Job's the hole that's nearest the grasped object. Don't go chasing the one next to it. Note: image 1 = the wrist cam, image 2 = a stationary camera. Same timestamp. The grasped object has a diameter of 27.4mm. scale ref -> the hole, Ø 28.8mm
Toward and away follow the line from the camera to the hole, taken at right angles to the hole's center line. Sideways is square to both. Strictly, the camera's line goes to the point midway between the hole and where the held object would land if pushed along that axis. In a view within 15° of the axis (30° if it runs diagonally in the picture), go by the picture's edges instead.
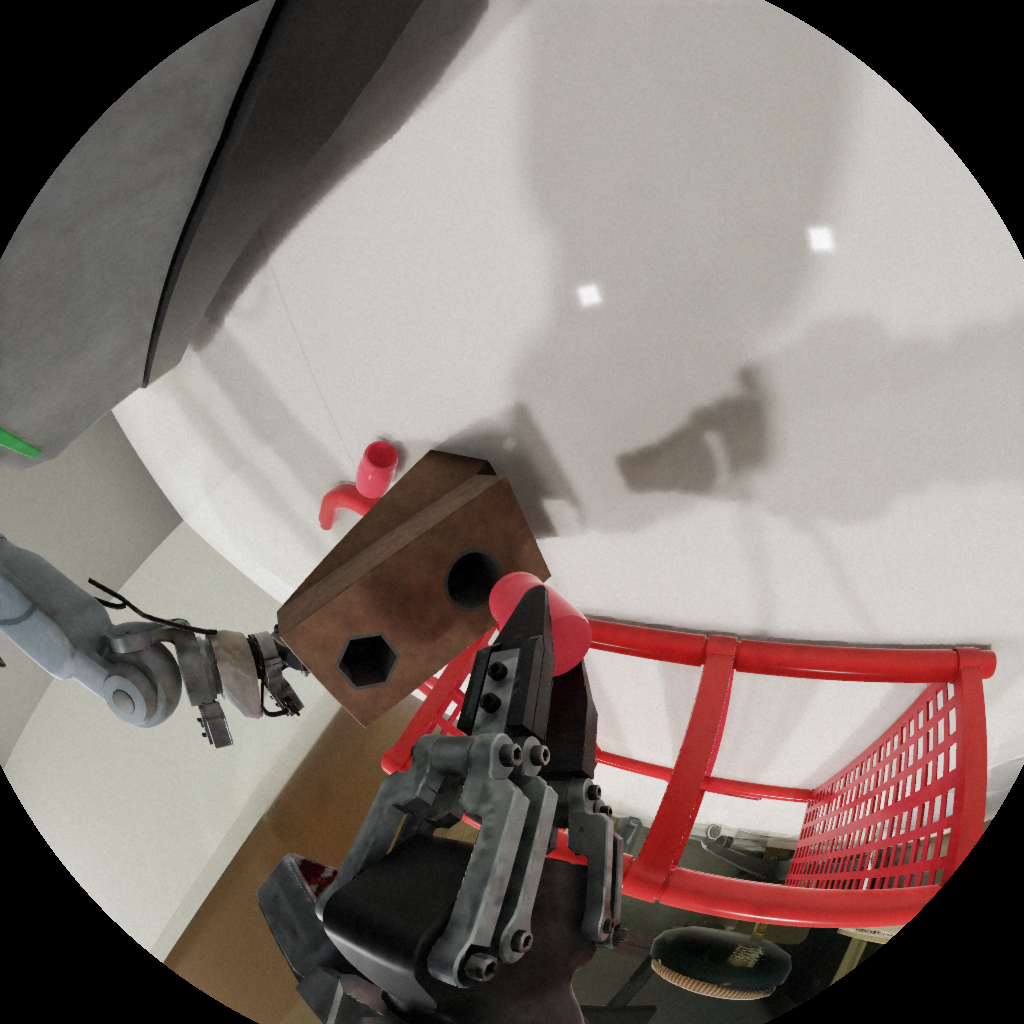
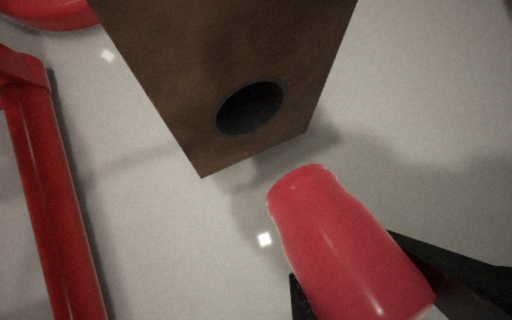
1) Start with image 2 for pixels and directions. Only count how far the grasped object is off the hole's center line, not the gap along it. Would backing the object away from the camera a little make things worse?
Yes
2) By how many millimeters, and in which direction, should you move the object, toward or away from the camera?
1.9 mm toward the camera
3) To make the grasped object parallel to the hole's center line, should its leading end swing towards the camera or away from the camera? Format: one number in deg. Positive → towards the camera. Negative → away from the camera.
14
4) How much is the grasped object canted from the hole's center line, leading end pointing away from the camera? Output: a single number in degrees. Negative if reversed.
14
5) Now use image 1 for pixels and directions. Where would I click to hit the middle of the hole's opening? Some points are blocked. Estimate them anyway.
(473, 580)
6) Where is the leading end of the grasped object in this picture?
(514, 596)
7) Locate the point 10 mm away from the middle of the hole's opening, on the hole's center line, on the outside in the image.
(483, 585)
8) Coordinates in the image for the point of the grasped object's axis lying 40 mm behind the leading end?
(559, 646)
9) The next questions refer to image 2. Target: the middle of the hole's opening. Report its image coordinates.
(250, 111)
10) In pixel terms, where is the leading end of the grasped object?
(296, 187)
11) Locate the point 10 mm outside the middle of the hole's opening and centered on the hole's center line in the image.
(262, 131)
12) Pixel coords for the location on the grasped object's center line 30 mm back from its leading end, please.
(354, 276)
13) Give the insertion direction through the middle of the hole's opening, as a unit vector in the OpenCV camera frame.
[-0.44, -0.82, 0.37]
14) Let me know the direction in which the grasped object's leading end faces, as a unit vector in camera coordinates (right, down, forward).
[-0.40, -0.70, 0.59]
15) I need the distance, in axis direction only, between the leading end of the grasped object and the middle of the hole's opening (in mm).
34.2 mm
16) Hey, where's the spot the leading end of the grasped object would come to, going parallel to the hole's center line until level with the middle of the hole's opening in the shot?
(252, 113)
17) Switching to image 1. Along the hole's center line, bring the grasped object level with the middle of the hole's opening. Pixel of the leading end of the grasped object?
(475, 577)
